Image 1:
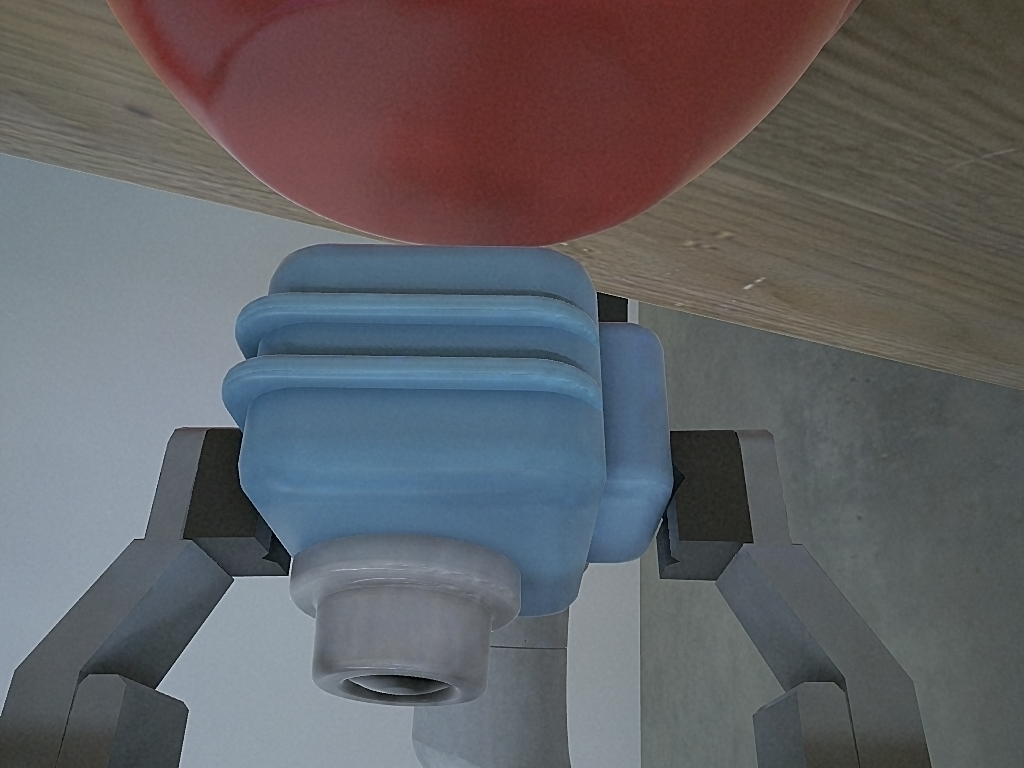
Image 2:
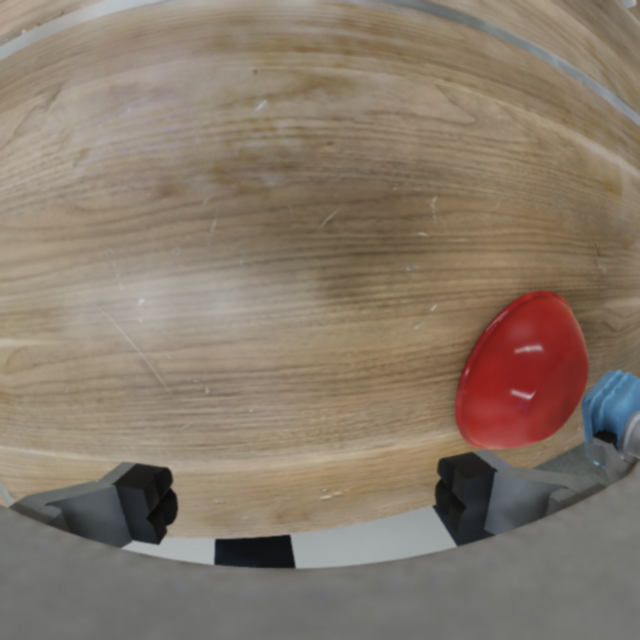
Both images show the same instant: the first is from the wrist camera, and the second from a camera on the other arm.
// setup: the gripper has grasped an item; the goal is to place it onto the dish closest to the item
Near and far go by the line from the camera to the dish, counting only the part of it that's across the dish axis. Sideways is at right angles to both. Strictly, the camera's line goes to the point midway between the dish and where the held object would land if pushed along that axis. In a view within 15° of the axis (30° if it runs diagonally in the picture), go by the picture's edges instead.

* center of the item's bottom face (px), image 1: (447, 354)
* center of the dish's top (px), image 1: (455, 153)
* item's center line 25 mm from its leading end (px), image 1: (438, 496)
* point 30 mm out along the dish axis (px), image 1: (443, 303)
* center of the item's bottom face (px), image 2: (597, 414)
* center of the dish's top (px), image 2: (560, 398)
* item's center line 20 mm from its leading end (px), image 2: (617, 421)
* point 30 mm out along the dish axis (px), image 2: (584, 415)
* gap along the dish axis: 41.9 mm
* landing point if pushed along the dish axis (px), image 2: (562, 390)
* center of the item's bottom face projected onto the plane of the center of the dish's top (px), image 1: (464, 130)
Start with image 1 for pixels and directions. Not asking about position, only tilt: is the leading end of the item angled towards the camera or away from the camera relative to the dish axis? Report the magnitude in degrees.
15 deg away
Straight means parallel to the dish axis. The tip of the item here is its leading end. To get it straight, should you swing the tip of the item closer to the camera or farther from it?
closer
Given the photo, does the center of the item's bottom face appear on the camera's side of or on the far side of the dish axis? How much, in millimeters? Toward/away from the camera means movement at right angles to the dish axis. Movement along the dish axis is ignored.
8.0 mm to the camera's side
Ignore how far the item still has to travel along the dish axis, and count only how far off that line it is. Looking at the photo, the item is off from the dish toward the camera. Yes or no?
Yes
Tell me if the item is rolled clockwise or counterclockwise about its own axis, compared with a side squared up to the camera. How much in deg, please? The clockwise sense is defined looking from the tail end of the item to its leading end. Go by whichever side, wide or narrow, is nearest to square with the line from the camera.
6 deg counterclockwise
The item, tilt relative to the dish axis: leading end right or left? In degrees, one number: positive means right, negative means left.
-1
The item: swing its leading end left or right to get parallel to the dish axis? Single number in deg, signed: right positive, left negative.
1
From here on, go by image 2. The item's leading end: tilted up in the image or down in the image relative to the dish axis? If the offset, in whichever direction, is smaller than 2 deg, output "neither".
down
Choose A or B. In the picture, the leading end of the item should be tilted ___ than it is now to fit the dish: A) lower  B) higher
B
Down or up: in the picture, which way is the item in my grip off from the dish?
up
